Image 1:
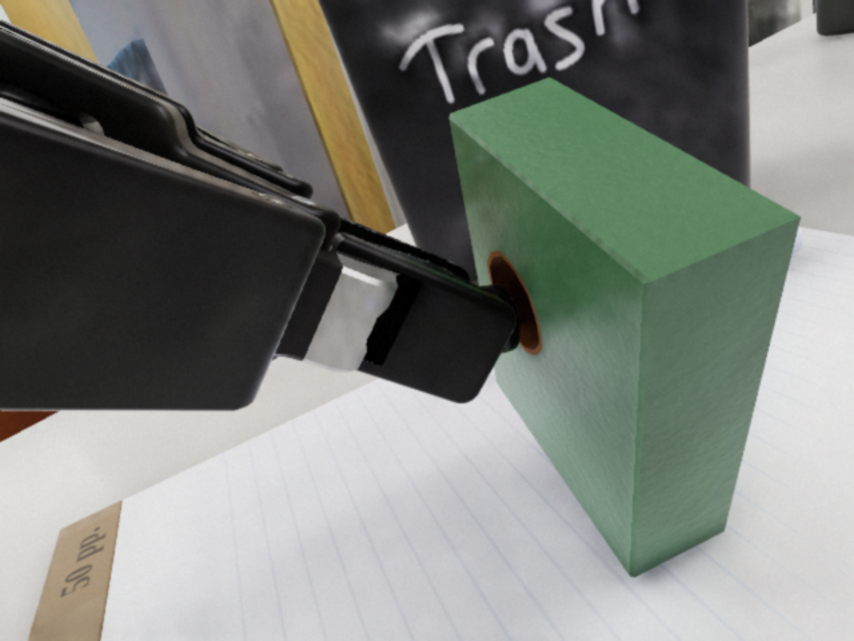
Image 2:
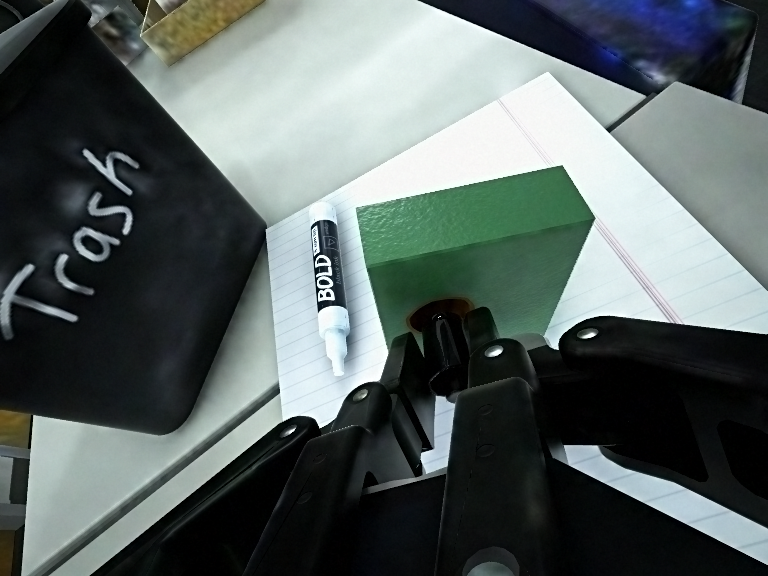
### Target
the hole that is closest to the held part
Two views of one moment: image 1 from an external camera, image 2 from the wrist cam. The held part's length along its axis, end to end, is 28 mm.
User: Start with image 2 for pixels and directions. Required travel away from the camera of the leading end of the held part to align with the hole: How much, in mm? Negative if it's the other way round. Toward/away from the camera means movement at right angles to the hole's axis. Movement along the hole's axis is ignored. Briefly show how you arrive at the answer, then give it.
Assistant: Image 2: leading end at x=442, y=325, hole at x=440, y=316
Image 1: leading end at x=506, y=316, hole at x=513, y=303
Let g be the gap along the axis, d the offset away from image 2's camera, and s the offset to the right in image 2
s ≈ -0.2 mm
In image 2 it looks 3.2 mm out along the axis: 0.88 g + 0.48 d = 3.2
In image 1 it looks 2.0 mm across the axis (down is positive): 0.81 d + 0.59 s = 2.0
Solving: g = 2.2 mm, d = 2.6 mm
Final answer: -2.6
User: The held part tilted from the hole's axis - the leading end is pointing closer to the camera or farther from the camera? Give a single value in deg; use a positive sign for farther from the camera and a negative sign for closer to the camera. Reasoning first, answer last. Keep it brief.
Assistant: Leading end at x=442, y=325
20 mm back along its center line: x=454, y=374
If it were straight, that would be at x=457, y=379
The difference has a component of 4.2 px closer to the camera
At about 1.14 px/mm, that's 4.2 / 1.14 = 3.7 mm
Its rear end leans asin(3.7 / 20) = 11° that way, so its leading end points farther from the camera
Final answer: 11
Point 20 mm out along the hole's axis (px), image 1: x=428, y=339
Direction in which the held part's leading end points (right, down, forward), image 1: [0.95, -0.22, 0.23]
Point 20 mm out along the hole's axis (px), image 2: x=455, y=369
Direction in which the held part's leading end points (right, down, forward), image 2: [-0.09, -0.71, 0.70]
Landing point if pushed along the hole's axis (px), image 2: x=441, y=320
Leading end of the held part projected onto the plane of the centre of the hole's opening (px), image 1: x=514, y=312
